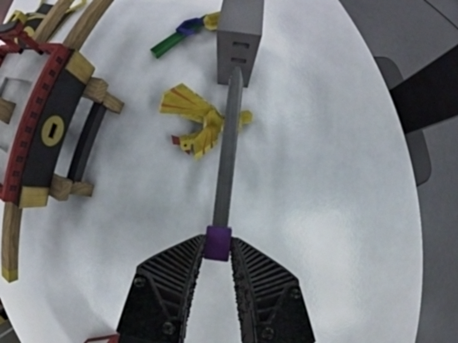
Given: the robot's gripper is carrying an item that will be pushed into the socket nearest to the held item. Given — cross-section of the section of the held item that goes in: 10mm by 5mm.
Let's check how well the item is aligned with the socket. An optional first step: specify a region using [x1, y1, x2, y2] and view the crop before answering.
[200, 20, 300, 120]
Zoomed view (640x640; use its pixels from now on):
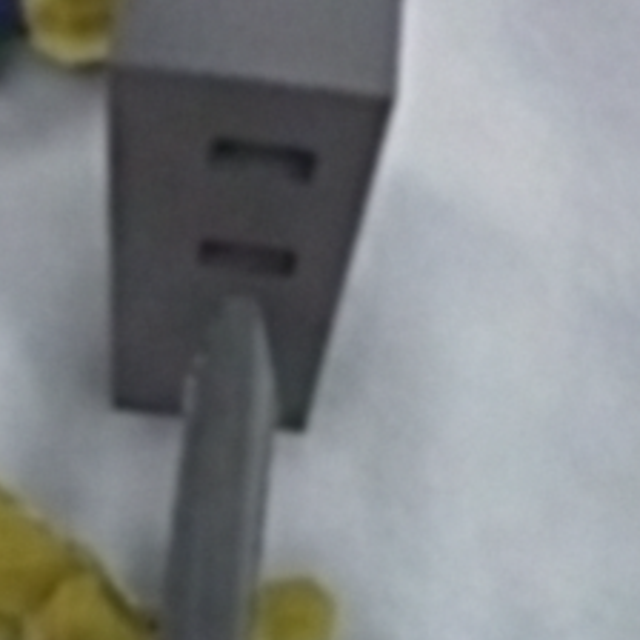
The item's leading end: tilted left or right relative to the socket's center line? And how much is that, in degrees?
0°
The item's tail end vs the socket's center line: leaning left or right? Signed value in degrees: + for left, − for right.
0
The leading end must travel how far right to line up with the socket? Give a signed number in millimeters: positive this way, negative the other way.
-0.3
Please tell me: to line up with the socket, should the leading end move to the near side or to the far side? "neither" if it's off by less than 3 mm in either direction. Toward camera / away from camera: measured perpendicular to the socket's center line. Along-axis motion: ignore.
Near side
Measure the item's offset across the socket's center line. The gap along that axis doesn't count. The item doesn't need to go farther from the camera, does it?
No, it doesn't.
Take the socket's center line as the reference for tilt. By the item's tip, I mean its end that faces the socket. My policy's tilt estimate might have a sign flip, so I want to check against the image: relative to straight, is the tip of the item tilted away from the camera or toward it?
The tip is tilted away from the camera.
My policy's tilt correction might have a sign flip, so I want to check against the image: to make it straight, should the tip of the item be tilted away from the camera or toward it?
The tip should be tilted toward the camera.
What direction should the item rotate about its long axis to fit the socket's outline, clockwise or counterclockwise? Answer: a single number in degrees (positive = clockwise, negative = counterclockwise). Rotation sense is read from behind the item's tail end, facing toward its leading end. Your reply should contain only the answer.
5
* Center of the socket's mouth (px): (247, 258)
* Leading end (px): (243, 304)
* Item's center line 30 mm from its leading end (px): (218, 526)
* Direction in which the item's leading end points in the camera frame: [0.11, -0.98, 0.13]
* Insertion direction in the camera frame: [0.12, -0.99, 0.09]
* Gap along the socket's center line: 4.1 mm
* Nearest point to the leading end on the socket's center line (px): (243, 287)
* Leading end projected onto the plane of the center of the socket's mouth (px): (247, 276)
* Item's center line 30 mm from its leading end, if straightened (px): (215, 531)
